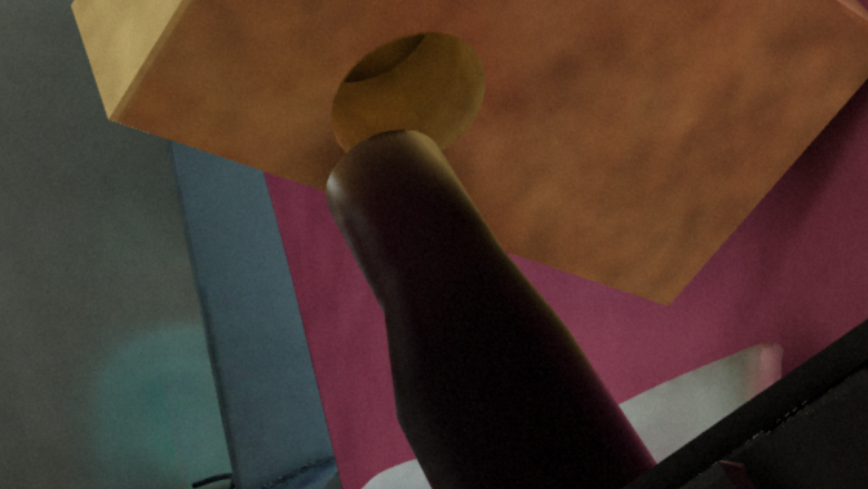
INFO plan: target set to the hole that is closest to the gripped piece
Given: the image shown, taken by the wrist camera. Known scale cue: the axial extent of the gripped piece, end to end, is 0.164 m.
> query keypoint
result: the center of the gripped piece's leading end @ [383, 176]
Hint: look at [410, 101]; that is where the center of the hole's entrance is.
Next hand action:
Shift the gripped piece 8.6 mm right. Then slide it straight in.
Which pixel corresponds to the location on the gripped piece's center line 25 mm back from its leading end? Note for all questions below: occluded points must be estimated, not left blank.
[447, 298]
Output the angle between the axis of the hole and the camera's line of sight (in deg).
41°
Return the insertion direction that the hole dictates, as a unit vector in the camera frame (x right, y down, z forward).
[-0.41, -0.66, 0.63]
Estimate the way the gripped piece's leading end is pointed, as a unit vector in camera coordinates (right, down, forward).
[-0.42, -0.68, 0.60]
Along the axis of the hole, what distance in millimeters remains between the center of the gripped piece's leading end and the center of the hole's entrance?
11.3 mm
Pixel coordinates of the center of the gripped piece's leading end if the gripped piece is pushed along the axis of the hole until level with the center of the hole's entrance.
[358, 129]
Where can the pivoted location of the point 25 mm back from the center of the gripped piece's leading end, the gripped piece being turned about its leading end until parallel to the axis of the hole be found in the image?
[445, 295]
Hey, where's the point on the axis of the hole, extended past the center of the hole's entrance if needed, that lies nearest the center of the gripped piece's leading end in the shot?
[436, 148]
